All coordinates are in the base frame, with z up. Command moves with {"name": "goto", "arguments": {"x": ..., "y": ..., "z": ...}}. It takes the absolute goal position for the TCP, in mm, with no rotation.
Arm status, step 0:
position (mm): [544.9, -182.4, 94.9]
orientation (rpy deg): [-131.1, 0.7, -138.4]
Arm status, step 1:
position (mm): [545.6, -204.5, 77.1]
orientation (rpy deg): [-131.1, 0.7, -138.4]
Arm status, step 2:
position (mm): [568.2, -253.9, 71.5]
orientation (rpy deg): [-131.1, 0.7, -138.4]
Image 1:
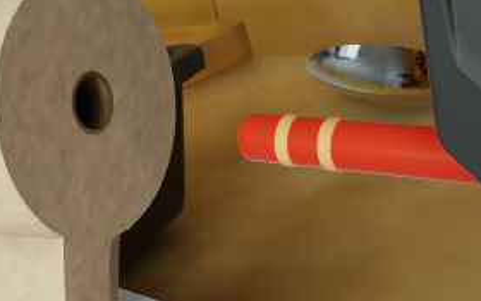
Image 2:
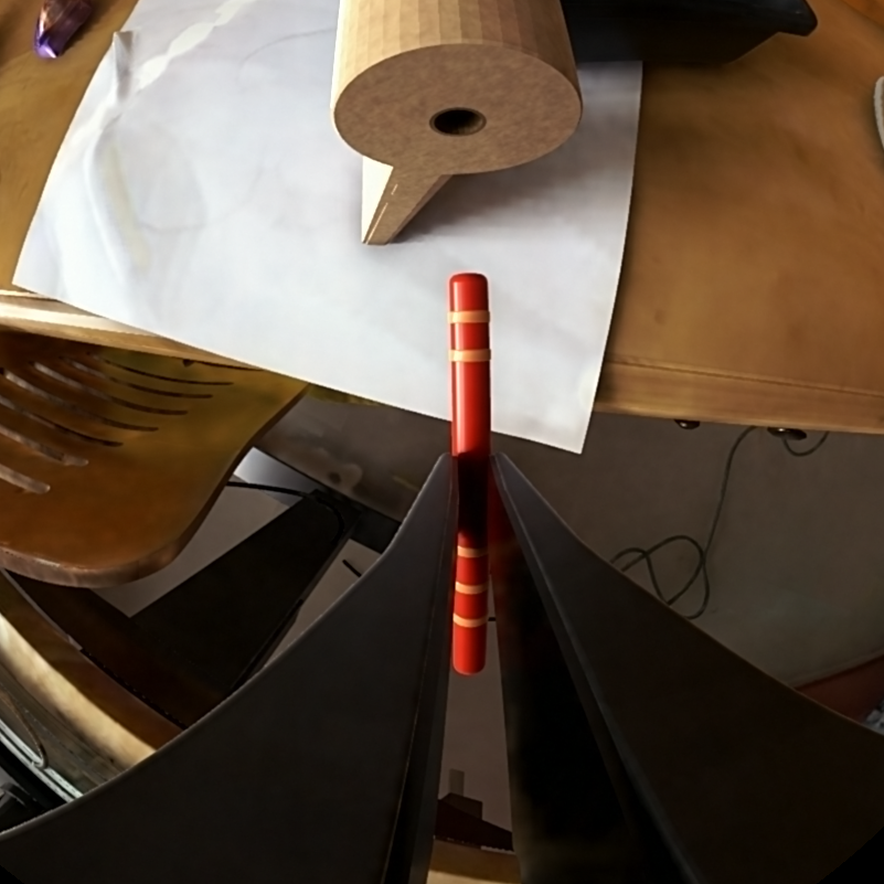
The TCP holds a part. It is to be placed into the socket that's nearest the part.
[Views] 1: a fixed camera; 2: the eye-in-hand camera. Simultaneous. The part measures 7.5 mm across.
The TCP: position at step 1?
[545.6, -204.5, 77.1]
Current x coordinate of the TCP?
568.2
